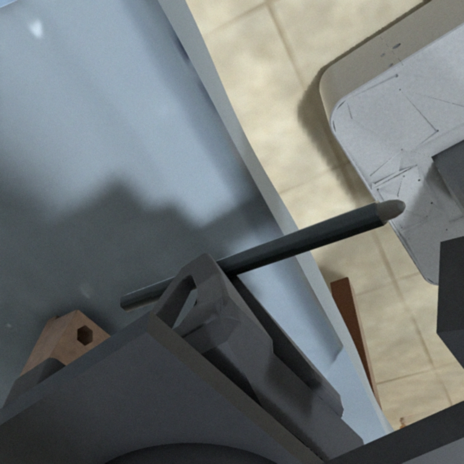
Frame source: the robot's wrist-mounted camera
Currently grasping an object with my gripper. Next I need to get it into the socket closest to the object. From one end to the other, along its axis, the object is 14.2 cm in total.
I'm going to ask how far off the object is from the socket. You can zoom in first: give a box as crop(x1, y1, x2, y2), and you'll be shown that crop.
crop(20, 230, 180, 390)
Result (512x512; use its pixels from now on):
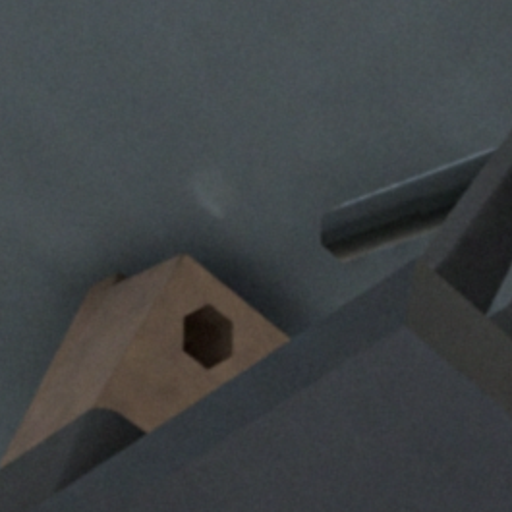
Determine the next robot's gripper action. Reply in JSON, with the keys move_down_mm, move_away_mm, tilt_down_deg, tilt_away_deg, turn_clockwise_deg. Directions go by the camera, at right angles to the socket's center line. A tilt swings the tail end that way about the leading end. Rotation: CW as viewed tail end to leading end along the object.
{"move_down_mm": 6.8, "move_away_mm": 3.4, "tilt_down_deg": -3, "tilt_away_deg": 4, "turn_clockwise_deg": 0}
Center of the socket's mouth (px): (208, 336)
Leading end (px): (340, 234)
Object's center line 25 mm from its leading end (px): (446, 196)
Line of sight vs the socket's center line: 37 deg
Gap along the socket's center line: 42.4 mm
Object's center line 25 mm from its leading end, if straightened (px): (451, 185)
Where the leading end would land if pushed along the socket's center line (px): (177, 305)
